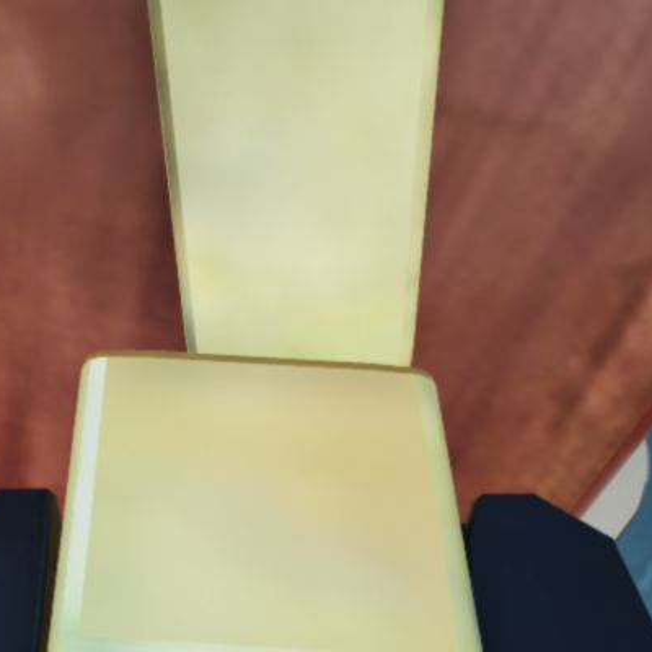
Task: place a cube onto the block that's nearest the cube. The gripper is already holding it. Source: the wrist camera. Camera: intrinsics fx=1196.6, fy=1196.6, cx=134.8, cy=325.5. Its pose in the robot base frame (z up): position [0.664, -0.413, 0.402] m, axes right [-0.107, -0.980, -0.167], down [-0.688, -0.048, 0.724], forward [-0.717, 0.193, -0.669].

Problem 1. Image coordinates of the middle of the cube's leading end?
(244, 461)

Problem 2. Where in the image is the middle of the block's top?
(294, 197)

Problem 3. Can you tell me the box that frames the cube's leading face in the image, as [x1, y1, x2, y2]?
[81, 338, 440, 563]

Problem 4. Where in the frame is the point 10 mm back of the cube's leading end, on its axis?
(246, 554)

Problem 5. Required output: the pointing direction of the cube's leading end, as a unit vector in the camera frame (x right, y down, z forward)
[0.05, -0.70, 0.71]

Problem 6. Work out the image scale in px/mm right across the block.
9.1

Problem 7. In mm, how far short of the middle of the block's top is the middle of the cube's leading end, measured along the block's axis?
36.5 mm

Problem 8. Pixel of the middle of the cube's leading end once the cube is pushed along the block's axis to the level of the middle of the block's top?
(279, 199)

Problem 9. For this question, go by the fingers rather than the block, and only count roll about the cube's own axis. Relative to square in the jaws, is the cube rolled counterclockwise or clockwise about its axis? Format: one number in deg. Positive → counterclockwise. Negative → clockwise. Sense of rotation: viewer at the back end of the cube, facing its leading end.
-7

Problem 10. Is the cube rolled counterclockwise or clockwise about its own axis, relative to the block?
Clockwise

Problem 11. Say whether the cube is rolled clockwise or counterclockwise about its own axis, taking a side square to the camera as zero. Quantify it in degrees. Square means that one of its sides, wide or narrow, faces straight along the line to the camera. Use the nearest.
6° clockwise

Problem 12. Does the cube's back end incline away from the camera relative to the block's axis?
No

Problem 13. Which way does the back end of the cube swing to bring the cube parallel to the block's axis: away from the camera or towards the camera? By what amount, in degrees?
2° away

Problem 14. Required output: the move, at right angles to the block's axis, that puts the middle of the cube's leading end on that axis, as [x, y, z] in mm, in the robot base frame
[0.2, -1.6, 0.0]

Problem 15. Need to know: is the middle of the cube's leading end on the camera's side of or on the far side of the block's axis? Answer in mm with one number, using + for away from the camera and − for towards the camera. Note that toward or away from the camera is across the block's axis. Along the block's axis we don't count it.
0.4

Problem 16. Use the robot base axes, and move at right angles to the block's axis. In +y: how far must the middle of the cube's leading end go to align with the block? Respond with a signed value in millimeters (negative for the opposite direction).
-1.6

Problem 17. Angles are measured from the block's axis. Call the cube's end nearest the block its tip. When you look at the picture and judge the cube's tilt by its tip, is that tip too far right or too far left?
The tip is too far left.

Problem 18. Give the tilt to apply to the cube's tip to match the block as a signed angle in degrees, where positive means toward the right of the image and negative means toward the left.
+7°

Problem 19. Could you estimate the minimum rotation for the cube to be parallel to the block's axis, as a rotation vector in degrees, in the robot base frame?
[-7, -2, 0]

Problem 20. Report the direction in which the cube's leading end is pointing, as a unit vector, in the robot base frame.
[-0.03, 0.12, -0.99]
